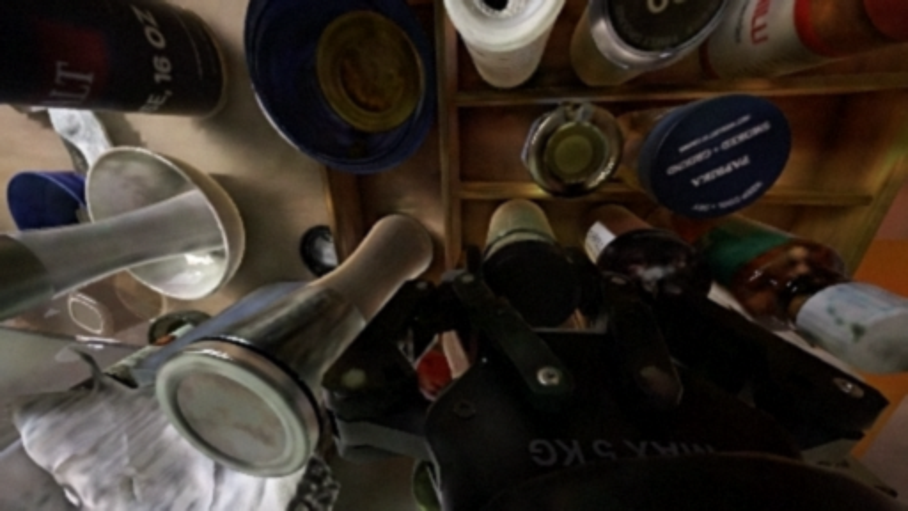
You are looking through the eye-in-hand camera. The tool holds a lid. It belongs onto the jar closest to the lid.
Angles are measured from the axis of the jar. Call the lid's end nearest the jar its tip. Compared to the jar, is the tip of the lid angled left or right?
Left.
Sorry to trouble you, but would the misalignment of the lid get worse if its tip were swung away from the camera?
No
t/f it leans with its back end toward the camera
false
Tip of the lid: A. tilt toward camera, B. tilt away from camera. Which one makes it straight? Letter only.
B
